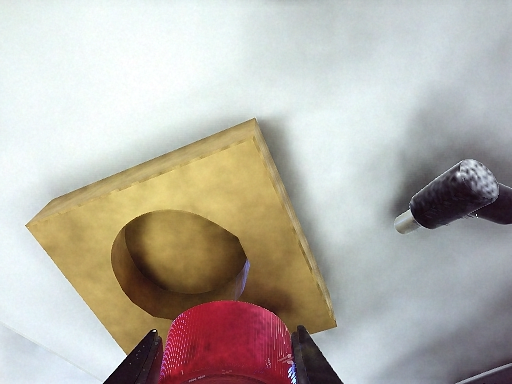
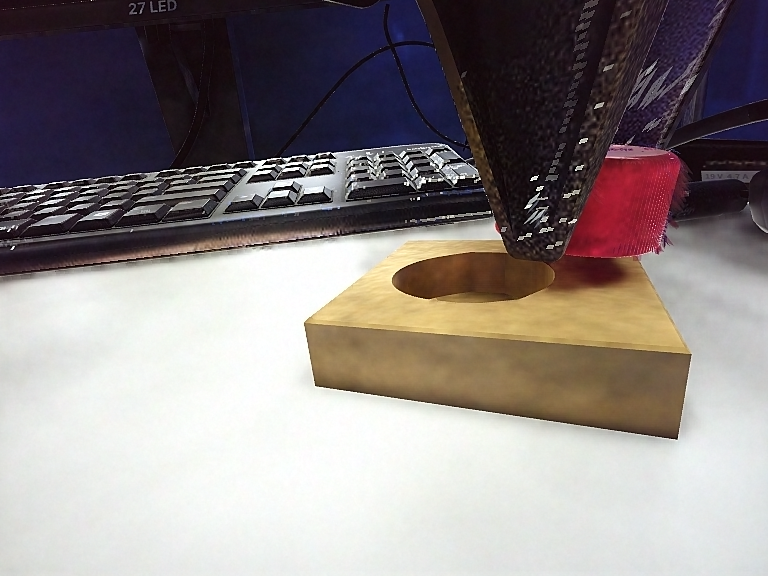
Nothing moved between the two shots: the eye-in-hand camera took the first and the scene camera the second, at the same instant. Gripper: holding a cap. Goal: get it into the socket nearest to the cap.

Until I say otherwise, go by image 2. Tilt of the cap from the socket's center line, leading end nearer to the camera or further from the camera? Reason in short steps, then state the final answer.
If it were straight, the cap would be seen about 76° from end-on
It's seen about 74° from end-on
Its back end leans 76 - 74 = 2° nearer to the camera, so its leading end points further from the camera
Final answer: further
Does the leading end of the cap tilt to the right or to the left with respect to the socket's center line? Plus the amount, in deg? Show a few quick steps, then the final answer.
Leading end at (577, 237)
10 mm back along its center line: (586, 190)
If it were straight, that would be at (579, 189)
The difference has a component of 6.5 px to the right
At about 5.42 px/mm, that's 6.5 / 5.42 = 1.2 mm
Its back end leans asin(1.2 / 10) = 7° that way, so its leading end points to the left
Final answer: left, 7 deg
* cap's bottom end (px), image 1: (232, 340)
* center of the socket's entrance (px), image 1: (180, 270)
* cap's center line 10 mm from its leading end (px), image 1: (230, 376)
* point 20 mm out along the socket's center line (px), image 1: (162, 328)
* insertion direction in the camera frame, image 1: [0.01, -0.44, 0.90]
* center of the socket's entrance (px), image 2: (471, 273)
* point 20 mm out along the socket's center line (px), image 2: (468, 182)
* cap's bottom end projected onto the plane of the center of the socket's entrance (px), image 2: (575, 267)
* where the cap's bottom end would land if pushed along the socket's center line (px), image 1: (234, 321)
